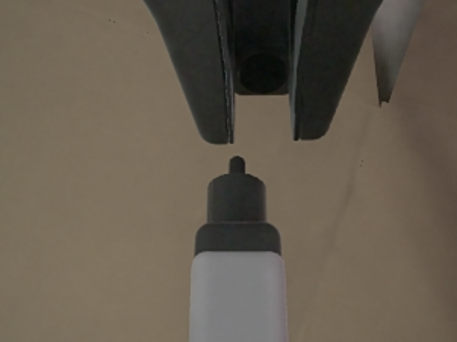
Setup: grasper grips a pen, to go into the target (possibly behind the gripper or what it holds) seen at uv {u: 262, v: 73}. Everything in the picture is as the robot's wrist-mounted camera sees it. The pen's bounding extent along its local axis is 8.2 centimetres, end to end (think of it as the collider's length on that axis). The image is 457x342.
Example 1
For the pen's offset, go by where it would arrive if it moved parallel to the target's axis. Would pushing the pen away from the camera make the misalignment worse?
No

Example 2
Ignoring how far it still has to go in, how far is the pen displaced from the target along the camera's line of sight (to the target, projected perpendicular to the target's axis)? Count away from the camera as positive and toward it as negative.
-4 mm

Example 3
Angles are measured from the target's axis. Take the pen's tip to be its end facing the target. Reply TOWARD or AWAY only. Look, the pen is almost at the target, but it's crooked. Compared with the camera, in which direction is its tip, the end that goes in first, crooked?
AWAY

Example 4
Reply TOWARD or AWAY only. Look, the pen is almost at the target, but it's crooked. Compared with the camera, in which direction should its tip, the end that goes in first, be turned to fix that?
TOWARD

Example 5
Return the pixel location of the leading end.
(236, 157)

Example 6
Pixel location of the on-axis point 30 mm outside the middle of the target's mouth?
(266, 221)

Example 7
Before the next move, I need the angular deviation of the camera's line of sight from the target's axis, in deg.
52.0

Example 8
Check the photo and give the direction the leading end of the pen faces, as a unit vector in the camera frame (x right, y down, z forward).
[-0.01, -0.77, 0.64]

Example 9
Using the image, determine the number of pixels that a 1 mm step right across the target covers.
5.6

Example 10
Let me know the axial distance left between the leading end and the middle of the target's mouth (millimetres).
20

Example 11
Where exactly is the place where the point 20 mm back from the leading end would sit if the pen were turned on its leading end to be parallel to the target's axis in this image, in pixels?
(236, 269)

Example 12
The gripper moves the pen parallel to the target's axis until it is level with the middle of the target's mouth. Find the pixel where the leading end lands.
(236, 60)
